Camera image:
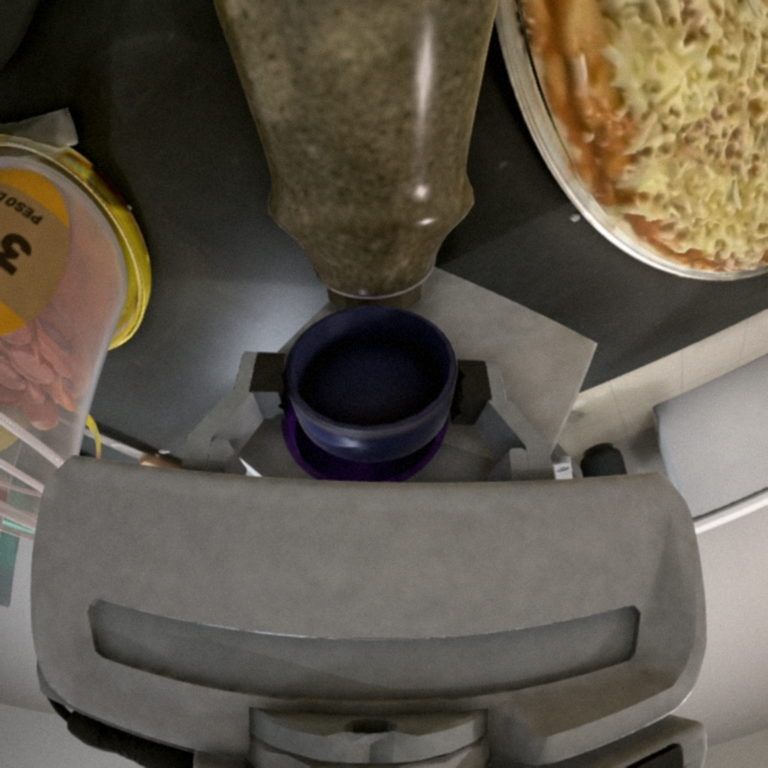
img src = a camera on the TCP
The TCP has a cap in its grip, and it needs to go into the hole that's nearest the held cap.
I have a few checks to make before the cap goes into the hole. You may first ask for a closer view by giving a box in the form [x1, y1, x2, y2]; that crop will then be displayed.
[200, 160, 540, 500]
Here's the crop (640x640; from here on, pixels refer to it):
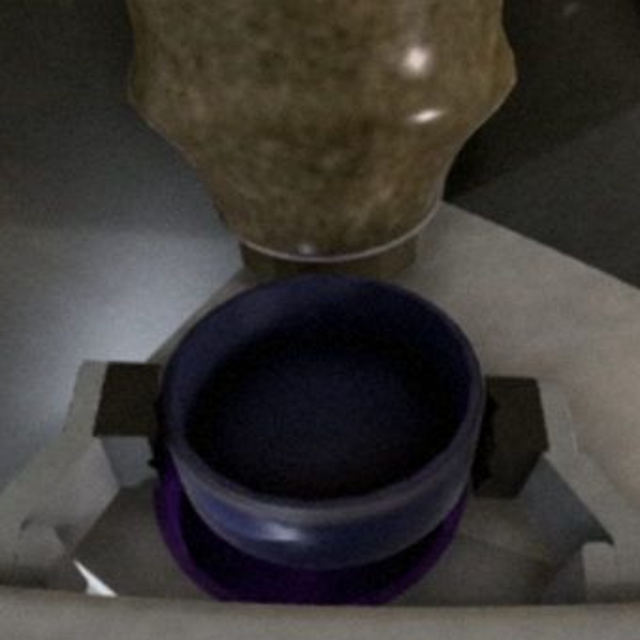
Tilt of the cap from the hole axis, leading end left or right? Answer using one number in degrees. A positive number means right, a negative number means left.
-2
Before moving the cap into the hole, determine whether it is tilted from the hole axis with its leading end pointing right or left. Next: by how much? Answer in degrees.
left, 2°
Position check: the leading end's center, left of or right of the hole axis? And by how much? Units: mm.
right, 4.3 mm
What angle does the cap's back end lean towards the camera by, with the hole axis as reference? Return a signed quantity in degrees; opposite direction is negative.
-6
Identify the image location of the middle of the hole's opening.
(307,470)
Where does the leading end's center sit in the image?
(325,444)
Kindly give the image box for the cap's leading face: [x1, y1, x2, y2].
[183, 344, 468, 572]
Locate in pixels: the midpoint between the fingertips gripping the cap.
(322,381)
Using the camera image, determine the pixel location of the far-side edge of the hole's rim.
(290,356)
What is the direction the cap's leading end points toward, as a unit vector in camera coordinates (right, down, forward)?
[0.02, 0.63, 0.77]
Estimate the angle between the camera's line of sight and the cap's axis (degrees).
38°
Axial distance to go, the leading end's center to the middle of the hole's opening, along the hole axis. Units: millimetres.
11.2 mm
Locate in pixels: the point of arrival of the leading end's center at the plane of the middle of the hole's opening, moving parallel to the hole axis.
(329,472)
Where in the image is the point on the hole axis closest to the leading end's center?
(302,441)
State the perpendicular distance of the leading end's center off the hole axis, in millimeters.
4.5 mm
